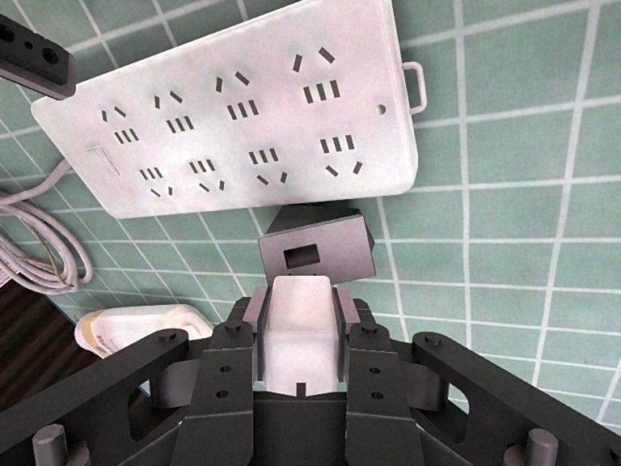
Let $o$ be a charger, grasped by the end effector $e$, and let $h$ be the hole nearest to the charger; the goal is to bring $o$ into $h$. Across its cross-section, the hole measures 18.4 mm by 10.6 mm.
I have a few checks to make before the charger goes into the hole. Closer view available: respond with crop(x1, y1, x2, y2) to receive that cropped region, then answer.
crop(260, 210, 380, 330)
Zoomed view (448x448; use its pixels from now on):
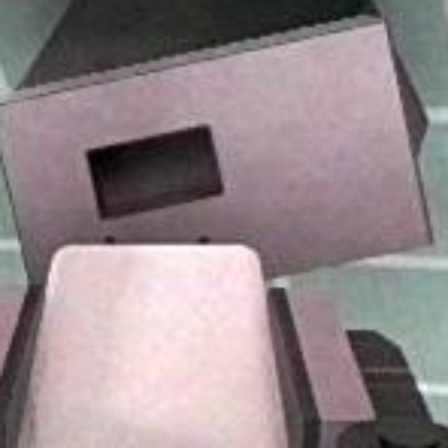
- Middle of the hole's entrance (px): (154, 172)
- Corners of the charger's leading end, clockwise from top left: (104, 235), (209, 235), (208, 278), (104, 278)
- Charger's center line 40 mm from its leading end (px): (154, 409)
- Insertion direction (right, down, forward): [0.00, -0.07, 1.00]
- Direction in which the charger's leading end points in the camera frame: [-0.02, -0.29, 0.96]
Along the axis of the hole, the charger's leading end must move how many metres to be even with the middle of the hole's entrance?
Hard to tell when looking along the axis: roughly 0.0040 to 0.0250 m. A look from the side would help.
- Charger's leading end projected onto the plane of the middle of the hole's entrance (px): (158, 242)
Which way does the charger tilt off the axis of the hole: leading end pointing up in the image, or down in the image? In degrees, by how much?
Up, 13 degrees
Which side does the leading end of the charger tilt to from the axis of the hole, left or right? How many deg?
Left, 1 degree
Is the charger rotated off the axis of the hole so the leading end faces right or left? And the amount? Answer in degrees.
Left, 1 degree
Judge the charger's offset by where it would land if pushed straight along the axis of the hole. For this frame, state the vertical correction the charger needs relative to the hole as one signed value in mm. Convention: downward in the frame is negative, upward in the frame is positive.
+10.1 mm
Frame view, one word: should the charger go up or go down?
up
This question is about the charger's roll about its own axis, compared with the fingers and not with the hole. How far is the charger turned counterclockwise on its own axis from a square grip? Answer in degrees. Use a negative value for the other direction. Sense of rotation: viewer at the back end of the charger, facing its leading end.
1
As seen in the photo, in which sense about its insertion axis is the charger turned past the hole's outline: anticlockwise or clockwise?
clockwise
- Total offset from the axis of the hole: 0.0101 m
